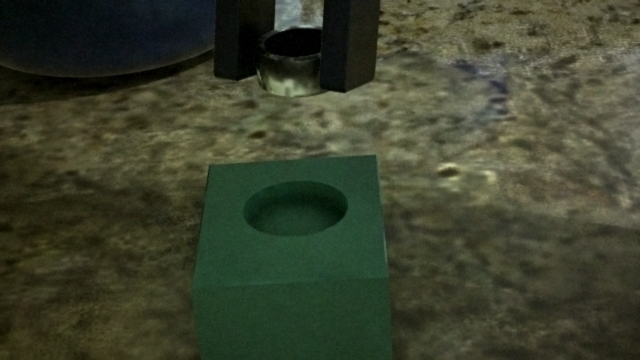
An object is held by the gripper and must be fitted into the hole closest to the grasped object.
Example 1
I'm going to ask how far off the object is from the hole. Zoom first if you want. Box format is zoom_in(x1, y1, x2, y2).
zoom_in(170, 40, 470, 340)
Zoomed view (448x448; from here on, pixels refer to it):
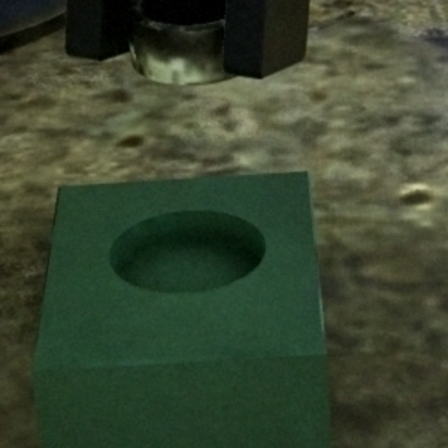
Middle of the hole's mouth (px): [187, 250]
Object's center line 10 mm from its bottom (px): [192, 7]
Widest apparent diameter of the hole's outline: 158 px
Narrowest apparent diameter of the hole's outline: 82 px
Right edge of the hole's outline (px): [265, 243]
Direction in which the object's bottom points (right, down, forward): [0.06, 0.87, 0.49]
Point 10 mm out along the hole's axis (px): [183, 204]
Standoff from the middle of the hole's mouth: 36.7 mm
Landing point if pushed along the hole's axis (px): [210, 229]

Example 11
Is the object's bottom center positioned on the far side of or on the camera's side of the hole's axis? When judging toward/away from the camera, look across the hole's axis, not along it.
Far side

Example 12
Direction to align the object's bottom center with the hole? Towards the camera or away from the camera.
Towards

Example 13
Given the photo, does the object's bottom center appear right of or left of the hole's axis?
Right

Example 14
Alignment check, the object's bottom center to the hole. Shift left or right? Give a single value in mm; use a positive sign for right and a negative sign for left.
-4.8
